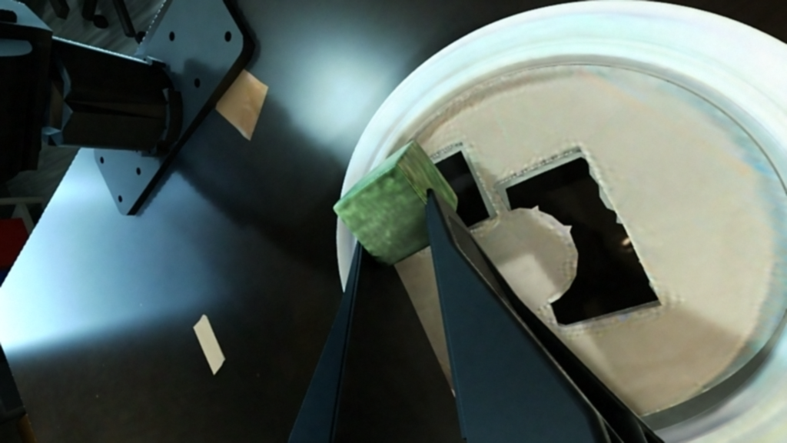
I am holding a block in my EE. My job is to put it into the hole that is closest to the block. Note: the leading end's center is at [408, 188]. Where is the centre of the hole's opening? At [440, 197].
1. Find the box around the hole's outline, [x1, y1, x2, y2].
[390, 140, 497, 249]
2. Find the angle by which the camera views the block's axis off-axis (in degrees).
25
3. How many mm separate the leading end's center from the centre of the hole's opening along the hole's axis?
14.2 mm
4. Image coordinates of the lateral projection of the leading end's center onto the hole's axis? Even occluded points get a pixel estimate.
[428, 199]
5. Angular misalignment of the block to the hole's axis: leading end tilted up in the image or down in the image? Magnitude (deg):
21 degrees up
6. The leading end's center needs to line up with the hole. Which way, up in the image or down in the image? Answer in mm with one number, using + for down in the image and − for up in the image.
5.6
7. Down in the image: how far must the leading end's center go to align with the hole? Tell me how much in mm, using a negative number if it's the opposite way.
5.6
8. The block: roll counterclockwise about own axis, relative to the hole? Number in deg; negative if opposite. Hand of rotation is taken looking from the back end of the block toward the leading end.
4
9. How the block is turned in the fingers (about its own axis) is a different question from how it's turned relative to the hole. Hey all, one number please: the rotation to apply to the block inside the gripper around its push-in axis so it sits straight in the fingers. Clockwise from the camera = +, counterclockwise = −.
-2°
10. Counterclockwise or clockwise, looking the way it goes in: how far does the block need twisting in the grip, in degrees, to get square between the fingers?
counterclockwise, 2 degrees
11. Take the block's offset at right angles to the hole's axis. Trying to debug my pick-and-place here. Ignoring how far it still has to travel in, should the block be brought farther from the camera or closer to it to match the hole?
Closer
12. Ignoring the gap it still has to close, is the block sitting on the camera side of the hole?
No
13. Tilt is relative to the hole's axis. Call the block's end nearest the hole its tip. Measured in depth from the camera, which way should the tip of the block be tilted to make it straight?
Toward the camera
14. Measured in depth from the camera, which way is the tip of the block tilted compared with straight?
Away from the camera
